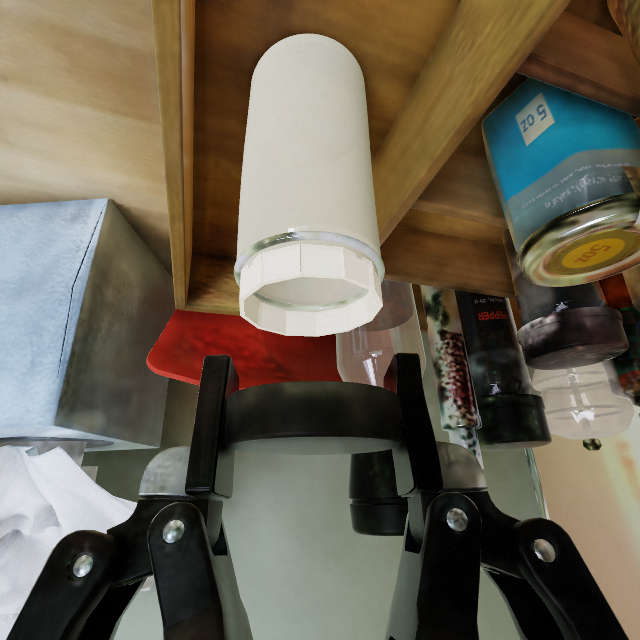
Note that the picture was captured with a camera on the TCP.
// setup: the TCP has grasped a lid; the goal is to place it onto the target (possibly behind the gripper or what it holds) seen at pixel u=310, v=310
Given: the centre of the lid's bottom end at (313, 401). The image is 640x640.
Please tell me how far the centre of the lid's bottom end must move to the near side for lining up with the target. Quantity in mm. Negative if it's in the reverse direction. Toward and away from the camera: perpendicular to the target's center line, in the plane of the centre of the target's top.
6
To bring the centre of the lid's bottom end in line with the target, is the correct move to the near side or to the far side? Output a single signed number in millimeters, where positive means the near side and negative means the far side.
6
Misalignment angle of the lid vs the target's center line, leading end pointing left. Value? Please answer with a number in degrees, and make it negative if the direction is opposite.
-1
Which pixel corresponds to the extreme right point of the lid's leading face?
(398, 399)
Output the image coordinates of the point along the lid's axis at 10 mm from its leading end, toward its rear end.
(314, 436)
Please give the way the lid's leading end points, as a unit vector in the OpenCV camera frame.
[-0.02, -0.91, 0.41]
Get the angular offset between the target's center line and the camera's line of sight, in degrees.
65°
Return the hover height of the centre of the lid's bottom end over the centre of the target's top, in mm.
27 mm
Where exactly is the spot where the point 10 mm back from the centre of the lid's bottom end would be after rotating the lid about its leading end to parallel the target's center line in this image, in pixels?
(314, 436)
